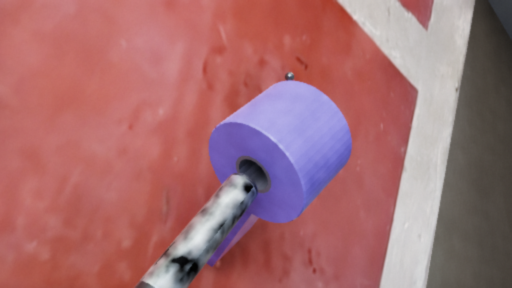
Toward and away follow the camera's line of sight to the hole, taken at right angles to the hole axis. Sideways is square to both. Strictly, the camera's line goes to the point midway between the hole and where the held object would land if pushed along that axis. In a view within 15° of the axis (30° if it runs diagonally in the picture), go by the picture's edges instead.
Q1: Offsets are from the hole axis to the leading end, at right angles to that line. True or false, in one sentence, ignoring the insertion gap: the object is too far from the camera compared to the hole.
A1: False, it is not too far from the camera.

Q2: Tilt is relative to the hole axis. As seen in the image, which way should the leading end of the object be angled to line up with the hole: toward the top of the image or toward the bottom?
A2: bottom

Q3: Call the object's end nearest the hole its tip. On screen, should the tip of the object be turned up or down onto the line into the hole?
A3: down

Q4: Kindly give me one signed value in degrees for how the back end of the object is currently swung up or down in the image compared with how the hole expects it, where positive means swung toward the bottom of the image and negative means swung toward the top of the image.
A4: +7.5°
